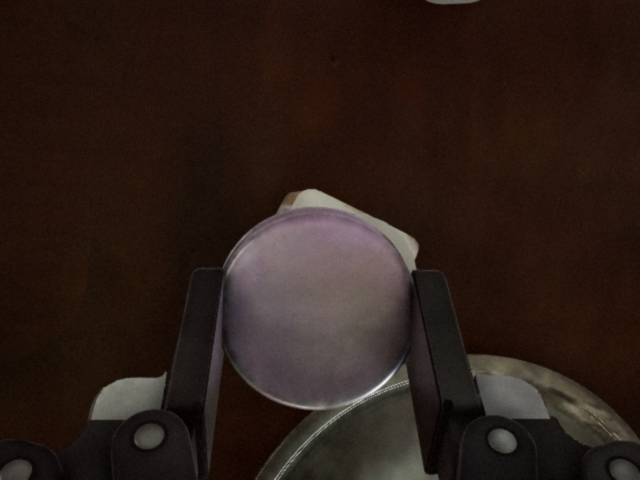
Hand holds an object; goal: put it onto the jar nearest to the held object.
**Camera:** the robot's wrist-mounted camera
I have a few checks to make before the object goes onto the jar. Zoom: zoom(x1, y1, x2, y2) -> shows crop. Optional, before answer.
zoom(50, 90, 420, 460)
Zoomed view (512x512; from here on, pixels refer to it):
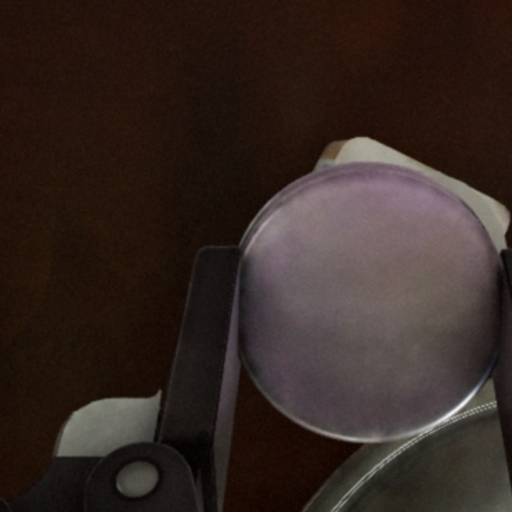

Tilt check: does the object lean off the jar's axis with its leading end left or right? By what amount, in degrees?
Right, 3 deg

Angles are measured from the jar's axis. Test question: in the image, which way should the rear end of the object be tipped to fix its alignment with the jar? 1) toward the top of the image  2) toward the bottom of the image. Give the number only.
1

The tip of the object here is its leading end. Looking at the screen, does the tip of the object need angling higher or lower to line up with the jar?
Lower

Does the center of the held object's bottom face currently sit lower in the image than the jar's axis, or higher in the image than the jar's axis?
Lower

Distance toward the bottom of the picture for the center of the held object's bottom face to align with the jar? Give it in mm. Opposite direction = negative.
-0.9

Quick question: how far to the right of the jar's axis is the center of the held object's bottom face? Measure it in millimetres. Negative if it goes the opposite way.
-14.0

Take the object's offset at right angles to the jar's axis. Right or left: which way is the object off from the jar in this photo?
It's off to the left.
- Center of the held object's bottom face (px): [367, 295]
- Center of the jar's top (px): [416, 265]
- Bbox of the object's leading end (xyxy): [230, 161, 501, 424]
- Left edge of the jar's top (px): [320, 266]
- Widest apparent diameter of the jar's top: 191 px
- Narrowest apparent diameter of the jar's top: 185 px
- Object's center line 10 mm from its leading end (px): [371, 311]
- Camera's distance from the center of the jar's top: 18.5 cm
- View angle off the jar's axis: 12 deg
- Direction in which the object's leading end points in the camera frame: [-0.07, -0.14, 0.99]

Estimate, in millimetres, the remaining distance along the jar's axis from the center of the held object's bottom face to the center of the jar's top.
Can't tell exactly when looking along the axis: roughly 17 to 37 mm. A side view would help.
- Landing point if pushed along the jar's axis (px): [347, 270]
